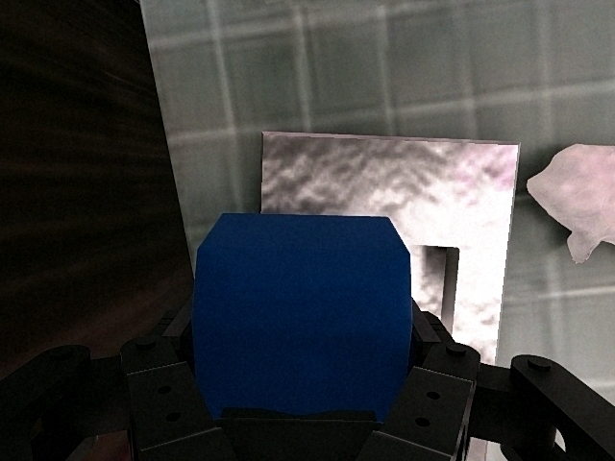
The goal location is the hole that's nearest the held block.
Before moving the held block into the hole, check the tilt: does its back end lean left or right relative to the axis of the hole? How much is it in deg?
right, 4.5 degrees
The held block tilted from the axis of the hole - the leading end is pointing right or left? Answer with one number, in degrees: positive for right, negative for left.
-4.5
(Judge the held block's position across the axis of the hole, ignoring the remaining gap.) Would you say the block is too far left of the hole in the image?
Yes
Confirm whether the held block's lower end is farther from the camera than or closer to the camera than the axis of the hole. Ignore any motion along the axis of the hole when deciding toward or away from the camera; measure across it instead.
closer
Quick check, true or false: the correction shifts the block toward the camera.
False
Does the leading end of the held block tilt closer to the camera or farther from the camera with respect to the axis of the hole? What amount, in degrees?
closer, 11.8 degrees
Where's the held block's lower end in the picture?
x=303, y=291
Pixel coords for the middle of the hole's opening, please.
x=376, y=317
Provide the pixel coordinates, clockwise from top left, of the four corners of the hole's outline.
x=304, y=237, x=460, y=247, x=446, y=395, x=297, y=382
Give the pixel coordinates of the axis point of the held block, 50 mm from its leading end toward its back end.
x=301, y=370
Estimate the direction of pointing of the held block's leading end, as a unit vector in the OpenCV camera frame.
[0.01, -0.32, 0.95]
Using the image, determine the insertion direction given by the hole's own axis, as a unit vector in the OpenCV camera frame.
[0.09, -0.12, 0.99]
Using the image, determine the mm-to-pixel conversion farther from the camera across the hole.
2.2
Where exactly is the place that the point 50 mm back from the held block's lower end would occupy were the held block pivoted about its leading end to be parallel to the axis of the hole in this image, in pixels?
x=287, y=337
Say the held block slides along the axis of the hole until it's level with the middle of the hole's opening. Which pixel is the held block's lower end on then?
x=307, y=280
